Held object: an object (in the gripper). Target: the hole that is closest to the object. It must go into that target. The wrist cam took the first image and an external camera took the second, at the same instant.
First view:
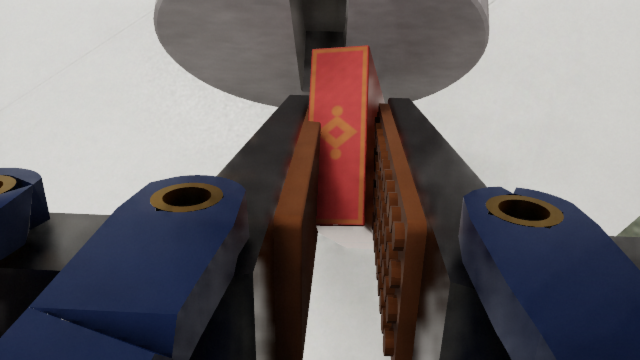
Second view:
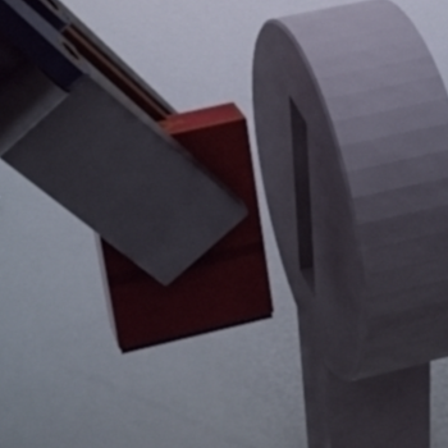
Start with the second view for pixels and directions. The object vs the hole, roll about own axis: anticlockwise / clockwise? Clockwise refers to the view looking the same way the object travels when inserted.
anticlockwise
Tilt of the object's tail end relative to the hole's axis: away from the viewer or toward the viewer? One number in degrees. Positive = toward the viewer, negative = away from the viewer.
-1
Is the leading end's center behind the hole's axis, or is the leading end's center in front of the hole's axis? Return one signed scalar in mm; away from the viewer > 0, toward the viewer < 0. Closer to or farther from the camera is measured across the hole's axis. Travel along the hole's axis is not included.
-11.1
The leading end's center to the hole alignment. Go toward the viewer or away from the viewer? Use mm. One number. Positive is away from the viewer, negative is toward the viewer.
11.1
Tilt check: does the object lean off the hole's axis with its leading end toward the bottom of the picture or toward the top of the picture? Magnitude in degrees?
1 deg up
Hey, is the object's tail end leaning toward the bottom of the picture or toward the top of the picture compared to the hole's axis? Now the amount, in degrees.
1 deg down
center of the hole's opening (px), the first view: (320,54)
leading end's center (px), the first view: (358,93)
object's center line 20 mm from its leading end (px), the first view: (355,183)
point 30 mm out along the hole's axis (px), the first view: (314,177)
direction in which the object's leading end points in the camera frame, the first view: [0.05, -0.97, 0.22]
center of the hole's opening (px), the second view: (302,199)
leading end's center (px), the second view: (254,210)
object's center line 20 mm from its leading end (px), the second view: (157,232)
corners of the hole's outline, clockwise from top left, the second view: (289,94), (306,123), (315,300), (299,268)
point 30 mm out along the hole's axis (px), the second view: (161,230)
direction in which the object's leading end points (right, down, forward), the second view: [0.96, -0.20, 0.20]
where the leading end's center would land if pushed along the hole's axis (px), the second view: (314,197)
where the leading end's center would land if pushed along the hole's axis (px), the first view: (360,41)
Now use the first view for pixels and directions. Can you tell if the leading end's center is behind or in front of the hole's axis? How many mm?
6.4 mm in front
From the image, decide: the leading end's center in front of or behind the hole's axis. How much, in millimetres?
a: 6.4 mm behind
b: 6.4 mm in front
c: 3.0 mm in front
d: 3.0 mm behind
b
